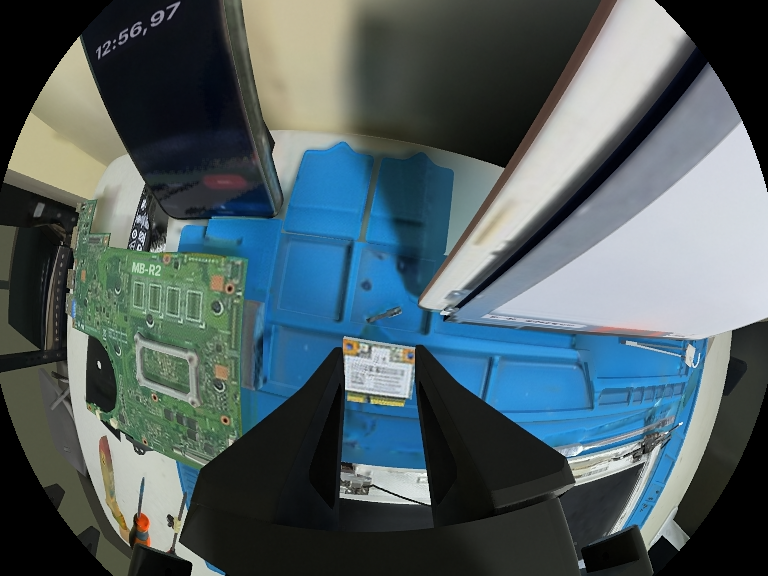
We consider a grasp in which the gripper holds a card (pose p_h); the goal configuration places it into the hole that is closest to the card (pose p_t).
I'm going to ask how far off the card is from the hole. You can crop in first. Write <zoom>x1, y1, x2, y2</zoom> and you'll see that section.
<zoom>220, 100, 620, 500</zoom>
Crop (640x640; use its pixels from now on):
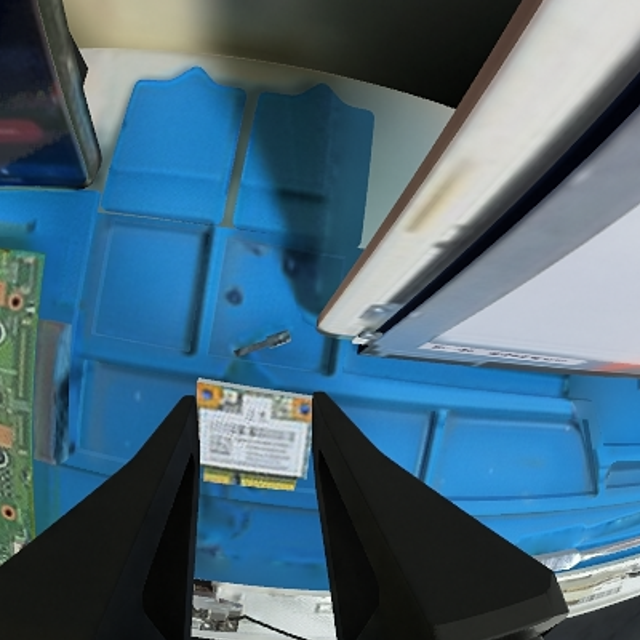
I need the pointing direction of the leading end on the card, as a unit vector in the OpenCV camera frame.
[-0.02, -0.13, 0.99]
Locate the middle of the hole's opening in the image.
(253, 439)
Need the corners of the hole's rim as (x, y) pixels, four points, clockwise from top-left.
(83, 358), (435, 410), (416, 500), (75, 451)
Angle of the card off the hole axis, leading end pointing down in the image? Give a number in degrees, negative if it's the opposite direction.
-10
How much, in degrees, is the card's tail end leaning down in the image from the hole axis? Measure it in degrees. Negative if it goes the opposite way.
10
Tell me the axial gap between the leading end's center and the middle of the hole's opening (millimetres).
9.2
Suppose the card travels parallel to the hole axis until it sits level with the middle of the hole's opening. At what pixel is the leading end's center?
(253, 427)
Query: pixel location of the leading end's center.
(252, 435)
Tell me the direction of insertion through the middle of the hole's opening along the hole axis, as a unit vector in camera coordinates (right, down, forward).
[-0.01, 0.05, 1.00]
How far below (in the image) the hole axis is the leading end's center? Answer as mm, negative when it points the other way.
-3.8
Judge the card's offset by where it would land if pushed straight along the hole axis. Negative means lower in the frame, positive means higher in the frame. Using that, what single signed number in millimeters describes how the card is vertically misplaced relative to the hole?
+3.8 mm
